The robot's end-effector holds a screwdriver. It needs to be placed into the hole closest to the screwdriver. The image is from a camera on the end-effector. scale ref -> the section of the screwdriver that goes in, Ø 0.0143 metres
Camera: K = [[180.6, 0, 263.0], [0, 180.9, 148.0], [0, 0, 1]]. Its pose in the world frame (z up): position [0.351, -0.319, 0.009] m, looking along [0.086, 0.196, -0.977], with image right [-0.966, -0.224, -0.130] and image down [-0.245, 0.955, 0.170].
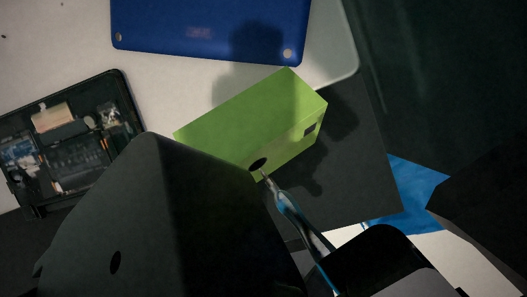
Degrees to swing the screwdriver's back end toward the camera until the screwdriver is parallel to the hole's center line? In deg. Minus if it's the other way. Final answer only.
5

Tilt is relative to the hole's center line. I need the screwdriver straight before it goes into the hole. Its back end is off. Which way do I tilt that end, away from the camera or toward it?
Toward the camera.

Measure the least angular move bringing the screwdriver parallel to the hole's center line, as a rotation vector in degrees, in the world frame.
[3, 5, 0]

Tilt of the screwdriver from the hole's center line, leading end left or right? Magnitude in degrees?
2° left

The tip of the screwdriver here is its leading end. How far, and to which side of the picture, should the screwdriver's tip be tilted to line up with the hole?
2° to the right

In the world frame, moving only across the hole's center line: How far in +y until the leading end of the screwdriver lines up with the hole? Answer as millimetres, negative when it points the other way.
0.6

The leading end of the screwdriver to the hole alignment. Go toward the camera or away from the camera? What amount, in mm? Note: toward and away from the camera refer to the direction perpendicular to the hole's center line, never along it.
Unclear from this view: somewhere between 3.0 mm toward and 8.0 mm away. A closer look or another angle would help.

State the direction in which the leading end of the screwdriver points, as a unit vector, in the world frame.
[0.78, -0.52, -0.35]

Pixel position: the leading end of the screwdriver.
(259, 168)

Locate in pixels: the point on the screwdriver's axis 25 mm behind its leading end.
(278, 194)

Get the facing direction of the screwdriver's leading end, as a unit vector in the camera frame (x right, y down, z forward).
[-0.59, -0.74, 0.31]

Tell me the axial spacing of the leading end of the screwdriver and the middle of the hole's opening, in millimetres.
4.1

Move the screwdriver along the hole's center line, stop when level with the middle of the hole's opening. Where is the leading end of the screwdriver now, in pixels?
(256, 164)

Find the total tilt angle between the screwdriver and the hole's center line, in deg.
6

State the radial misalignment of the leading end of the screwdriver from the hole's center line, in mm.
2.1
